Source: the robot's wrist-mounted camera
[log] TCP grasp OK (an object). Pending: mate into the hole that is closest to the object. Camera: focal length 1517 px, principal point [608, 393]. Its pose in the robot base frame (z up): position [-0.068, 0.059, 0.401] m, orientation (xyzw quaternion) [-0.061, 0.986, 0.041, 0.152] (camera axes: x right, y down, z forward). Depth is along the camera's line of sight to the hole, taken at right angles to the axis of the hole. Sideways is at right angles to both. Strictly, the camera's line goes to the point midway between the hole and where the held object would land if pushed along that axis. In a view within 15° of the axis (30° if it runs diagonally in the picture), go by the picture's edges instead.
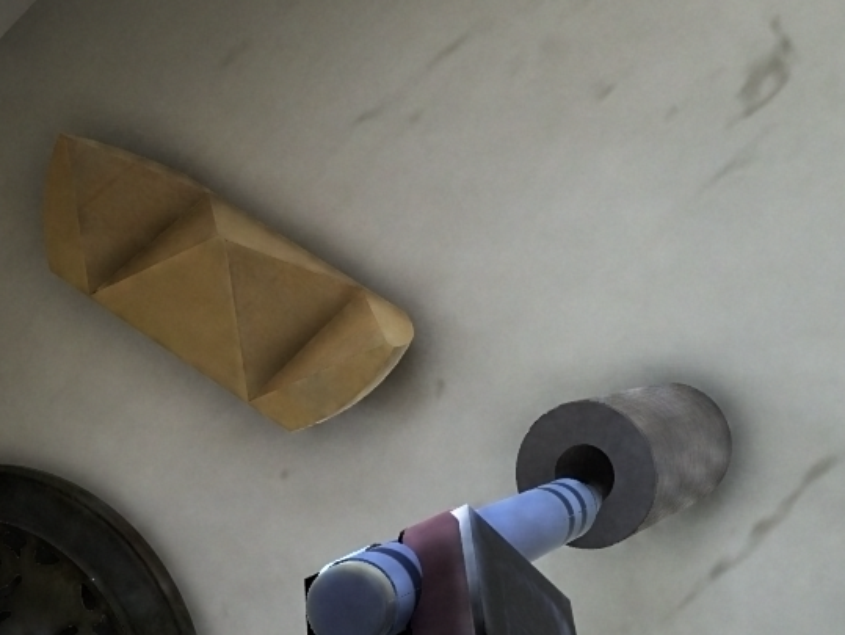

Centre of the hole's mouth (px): [584, 475]
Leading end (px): [590, 498]
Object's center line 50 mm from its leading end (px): [472, 551]
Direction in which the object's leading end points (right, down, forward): [0.24, -0.04, 0.97]
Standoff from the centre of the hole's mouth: 7 mm
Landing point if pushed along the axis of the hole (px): [606, 491]
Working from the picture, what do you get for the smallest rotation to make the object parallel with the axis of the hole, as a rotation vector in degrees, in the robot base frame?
[-2, 4, 0]
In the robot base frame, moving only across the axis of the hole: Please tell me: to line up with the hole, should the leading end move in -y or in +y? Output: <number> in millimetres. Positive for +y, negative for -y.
-2
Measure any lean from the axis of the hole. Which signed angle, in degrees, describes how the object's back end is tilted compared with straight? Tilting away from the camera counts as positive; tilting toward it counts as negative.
-4°
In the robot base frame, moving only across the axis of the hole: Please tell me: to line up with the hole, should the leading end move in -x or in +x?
+x
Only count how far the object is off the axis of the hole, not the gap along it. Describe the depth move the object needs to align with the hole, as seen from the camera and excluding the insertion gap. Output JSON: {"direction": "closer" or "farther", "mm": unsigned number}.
{"direction": "farther", "mm": 2}
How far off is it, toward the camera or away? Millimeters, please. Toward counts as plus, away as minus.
+2 mm
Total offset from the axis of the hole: 4 mm
